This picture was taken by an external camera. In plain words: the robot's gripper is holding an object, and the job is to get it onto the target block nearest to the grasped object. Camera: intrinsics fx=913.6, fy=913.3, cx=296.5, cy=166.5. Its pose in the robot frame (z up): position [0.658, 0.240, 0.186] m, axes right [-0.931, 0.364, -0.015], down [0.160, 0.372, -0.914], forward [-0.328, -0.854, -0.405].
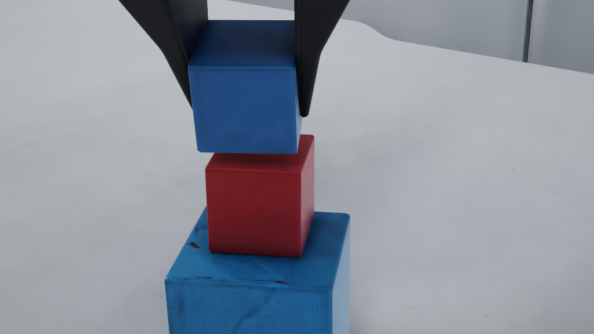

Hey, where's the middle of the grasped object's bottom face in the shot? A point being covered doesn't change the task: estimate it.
(253, 127)
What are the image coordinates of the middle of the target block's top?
(261, 149)
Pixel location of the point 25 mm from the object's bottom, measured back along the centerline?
(247, 53)
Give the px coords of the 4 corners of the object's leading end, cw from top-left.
(213, 101), (305, 102), (297, 155), (197, 153)
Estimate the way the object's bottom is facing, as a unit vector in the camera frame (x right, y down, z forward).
[0.04, 0.81, 0.58]
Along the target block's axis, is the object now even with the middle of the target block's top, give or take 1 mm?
No
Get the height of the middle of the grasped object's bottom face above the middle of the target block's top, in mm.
7.3 mm
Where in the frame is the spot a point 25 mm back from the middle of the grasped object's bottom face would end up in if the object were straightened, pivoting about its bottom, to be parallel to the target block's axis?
(250, 47)
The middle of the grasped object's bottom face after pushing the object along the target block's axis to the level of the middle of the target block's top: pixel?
(254, 149)
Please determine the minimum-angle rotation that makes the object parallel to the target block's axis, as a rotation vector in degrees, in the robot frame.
[10, -5, 0]
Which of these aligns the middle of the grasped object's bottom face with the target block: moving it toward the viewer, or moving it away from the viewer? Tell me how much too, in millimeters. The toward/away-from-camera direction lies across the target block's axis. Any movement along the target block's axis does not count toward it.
Toward, 0.6 mm
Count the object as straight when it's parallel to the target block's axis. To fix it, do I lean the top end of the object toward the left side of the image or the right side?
Right side
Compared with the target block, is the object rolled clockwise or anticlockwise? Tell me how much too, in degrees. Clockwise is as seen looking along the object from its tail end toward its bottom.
Anticlockwise, 3.9°
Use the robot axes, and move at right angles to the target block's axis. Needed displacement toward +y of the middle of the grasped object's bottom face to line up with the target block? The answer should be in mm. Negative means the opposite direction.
1.3
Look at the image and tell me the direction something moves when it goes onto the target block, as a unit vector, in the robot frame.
[0.00, 0.00, -1.00]
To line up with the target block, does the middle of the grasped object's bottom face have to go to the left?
No
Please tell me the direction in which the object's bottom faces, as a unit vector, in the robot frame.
[-0.09, -0.18, -0.98]
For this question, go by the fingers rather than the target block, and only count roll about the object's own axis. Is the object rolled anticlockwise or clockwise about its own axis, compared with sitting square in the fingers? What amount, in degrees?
Anticlockwise, 0.9°
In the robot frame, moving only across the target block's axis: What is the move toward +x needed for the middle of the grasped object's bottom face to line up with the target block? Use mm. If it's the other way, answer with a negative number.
-2.0
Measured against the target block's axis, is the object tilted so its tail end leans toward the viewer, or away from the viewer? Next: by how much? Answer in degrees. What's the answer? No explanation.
Toward, 11.5°
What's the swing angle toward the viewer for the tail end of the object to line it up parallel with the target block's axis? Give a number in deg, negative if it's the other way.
-11.5
